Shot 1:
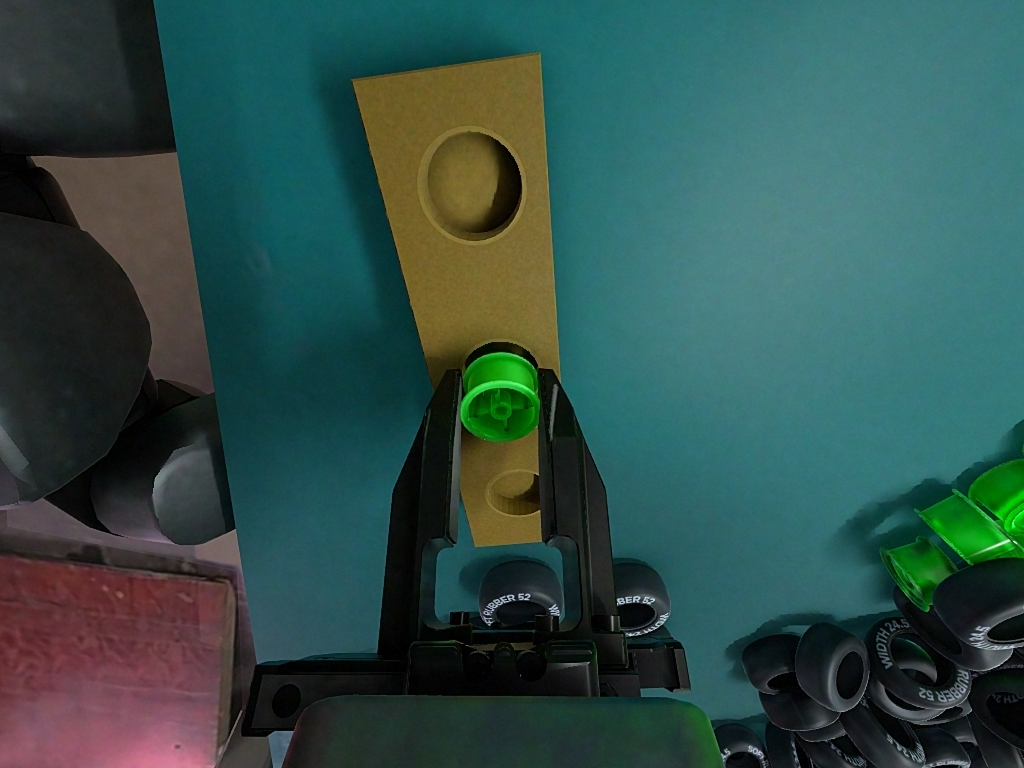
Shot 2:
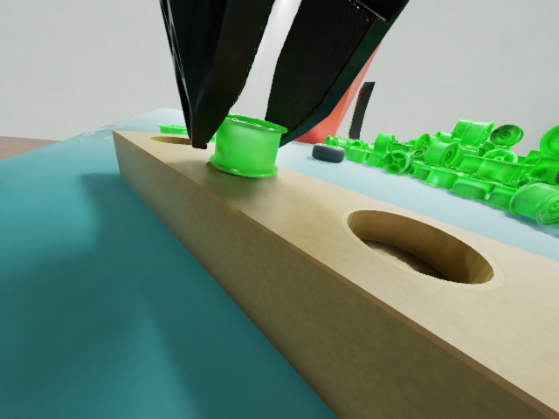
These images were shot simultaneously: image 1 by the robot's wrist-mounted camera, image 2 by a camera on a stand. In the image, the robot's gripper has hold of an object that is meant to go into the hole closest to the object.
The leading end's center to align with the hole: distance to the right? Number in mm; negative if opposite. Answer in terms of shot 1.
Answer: 0
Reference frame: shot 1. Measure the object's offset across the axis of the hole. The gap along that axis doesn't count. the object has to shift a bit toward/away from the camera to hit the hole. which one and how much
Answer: toward, 2 mm
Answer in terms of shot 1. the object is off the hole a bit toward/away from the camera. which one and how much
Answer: away, 2 mm
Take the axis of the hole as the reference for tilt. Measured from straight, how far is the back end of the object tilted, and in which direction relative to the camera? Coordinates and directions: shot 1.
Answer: 5°, away from the camera
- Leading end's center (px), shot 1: (501, 382)
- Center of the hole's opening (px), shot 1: (501, 376)
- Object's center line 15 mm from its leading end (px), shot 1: (501, 411)
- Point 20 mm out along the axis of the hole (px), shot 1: (500, 410)
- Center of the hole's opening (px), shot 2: (242, 167)
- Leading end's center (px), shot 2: (244, 164)
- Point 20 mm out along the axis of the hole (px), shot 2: (246, 111)
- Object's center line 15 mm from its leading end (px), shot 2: (250, 123)
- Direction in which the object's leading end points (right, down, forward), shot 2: [-0.22, 0.86, 0.46]
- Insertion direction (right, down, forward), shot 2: [-0.15, 0.90, 0.41]
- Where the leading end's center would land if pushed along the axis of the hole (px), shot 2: (244, 168)
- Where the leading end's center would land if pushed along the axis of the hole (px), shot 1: (501, 380)
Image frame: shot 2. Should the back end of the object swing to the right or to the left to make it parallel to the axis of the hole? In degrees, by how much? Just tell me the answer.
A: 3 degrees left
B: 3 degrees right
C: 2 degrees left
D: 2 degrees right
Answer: A
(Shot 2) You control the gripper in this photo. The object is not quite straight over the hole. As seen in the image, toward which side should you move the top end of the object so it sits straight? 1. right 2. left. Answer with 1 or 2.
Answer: 2
